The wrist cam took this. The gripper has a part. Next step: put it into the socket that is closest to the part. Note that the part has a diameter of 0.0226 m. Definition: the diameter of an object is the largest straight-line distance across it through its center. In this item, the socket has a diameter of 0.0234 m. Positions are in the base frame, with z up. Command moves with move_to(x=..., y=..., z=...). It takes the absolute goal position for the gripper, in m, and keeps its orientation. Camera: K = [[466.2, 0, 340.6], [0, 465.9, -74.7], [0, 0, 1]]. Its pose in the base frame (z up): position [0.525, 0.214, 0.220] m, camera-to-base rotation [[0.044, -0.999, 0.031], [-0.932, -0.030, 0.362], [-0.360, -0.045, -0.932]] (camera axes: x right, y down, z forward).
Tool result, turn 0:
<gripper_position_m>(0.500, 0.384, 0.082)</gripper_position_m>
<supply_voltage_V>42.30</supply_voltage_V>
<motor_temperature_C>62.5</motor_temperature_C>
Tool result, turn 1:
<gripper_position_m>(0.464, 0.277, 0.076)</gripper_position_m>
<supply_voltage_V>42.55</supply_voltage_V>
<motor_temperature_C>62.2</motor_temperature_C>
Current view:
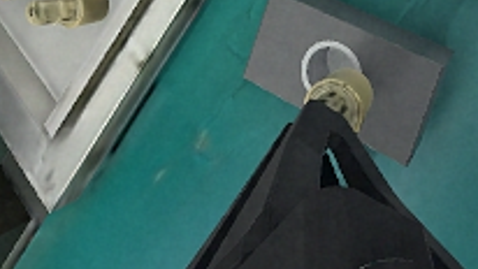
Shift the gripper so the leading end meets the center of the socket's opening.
move_to(x=0.466, y=0.290, z=0.064)
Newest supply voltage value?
42.55 V
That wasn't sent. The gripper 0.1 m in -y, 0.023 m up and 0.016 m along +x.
move_to(x=0.480, y=0.177, z=0.099)
